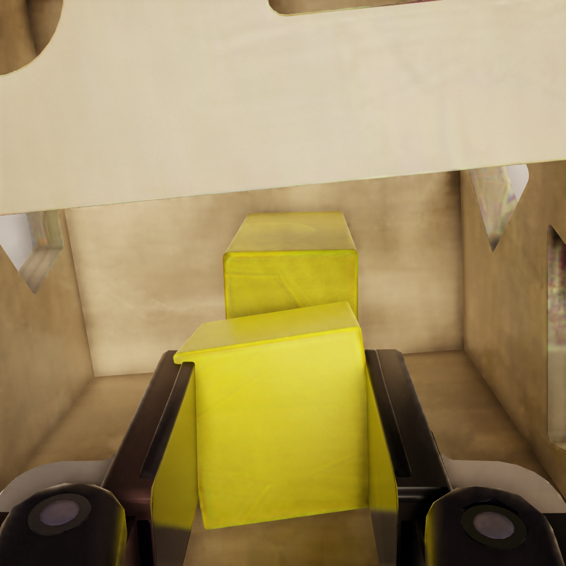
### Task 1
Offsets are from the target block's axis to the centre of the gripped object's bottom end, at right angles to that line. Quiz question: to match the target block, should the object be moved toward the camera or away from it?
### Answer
Toward it

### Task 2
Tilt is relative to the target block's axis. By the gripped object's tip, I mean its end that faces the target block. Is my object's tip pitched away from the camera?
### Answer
Yes.

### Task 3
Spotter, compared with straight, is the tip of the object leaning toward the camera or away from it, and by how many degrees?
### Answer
Away from the camera, 8°

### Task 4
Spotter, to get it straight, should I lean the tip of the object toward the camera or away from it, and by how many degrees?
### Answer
Toward the camera, 8°

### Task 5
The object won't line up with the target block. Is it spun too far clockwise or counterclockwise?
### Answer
It's spun 8° too far counterclockwise.

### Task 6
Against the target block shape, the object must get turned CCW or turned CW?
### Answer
CW

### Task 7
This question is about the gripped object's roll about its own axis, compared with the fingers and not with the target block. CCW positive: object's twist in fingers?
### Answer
+9°

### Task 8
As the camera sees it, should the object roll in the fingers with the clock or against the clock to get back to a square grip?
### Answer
with the clock

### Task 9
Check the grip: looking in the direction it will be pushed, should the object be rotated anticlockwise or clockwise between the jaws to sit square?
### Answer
It should be rotated clockwise between the jaws.
